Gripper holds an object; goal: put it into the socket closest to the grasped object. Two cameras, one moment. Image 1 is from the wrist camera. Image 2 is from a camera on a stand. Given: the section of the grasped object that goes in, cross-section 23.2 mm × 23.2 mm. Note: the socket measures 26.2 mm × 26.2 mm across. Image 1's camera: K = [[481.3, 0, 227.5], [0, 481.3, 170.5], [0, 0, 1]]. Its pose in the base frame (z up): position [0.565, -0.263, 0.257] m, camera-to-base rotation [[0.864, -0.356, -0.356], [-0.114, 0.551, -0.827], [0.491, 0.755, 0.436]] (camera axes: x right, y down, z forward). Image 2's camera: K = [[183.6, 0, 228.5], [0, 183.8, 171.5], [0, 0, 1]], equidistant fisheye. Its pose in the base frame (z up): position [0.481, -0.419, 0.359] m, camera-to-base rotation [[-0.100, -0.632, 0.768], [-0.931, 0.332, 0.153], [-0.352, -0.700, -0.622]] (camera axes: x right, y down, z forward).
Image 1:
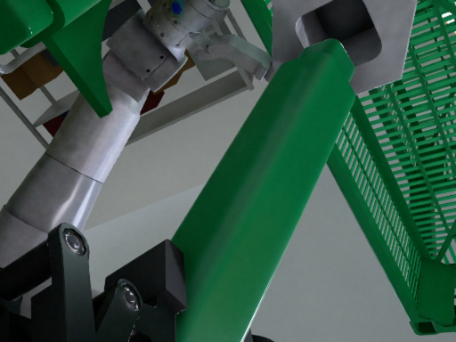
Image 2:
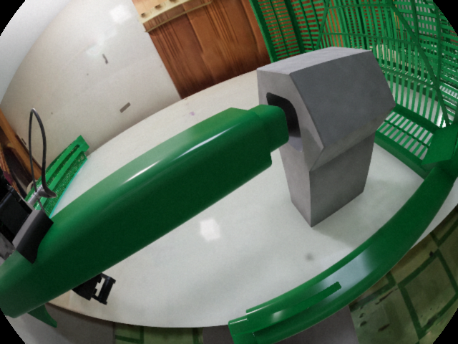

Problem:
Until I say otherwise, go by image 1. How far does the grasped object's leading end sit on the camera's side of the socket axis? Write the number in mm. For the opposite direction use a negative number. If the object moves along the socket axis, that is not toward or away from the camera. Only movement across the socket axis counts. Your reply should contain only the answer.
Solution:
-6.0
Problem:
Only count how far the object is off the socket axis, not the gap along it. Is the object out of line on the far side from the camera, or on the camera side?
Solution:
On the far side from the camera, 6.0 mm.
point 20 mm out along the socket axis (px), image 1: (331, 62)
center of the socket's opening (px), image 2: (283, 121)
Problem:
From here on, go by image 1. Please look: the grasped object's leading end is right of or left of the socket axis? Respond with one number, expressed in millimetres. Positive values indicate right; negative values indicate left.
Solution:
-0.9
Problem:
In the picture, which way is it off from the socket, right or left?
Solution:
left
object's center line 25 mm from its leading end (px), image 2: (225, 149)
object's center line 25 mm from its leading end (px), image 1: (304, 105)
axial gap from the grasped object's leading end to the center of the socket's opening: 6.7 mm
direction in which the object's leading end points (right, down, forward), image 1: [0.44, -0.73, 0.53]
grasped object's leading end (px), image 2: (274, 122)
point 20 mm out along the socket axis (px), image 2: (245, 139)
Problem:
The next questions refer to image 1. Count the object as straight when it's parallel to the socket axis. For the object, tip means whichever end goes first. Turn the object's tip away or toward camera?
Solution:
away
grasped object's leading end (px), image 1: (329, 59)
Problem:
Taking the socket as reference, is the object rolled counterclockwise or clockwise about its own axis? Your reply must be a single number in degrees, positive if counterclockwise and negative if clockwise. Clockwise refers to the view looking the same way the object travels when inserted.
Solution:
2
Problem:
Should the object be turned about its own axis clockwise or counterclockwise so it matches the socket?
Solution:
clockwise
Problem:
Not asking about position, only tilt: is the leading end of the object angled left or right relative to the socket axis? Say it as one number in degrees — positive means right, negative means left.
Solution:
8
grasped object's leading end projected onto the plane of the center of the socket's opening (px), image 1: (331, 51)
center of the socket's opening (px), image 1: (338, 37)
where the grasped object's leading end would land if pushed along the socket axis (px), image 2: (287, 116)
